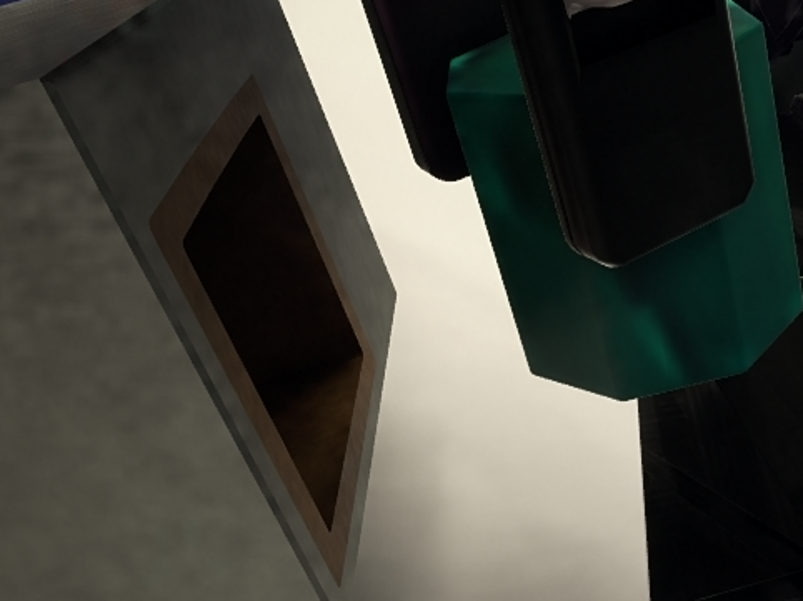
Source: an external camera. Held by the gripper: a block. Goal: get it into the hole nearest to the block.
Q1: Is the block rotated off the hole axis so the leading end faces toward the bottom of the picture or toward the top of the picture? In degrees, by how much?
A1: Up, 1 deg
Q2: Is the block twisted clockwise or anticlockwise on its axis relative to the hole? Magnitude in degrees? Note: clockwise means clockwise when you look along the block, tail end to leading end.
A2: Clockwise, 3 deg
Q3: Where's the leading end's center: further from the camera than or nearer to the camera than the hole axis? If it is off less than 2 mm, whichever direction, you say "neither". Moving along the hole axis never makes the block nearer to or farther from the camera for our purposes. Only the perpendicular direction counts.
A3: neither
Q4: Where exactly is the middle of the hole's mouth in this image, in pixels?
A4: (292, 308)
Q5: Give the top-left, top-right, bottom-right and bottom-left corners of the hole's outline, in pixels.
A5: (259, 113), (364, 354), (329, 535), (177, 236)
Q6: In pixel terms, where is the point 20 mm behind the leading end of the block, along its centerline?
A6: (637, 181)
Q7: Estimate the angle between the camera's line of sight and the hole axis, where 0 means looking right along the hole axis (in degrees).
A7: 71 deg
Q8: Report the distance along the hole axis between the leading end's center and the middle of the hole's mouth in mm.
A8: 27.9 mm
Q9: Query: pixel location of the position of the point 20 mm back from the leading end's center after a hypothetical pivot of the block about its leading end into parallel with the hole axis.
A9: (636, 178)
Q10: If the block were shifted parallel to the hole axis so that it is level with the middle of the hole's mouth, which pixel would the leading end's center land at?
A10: (284, 276)
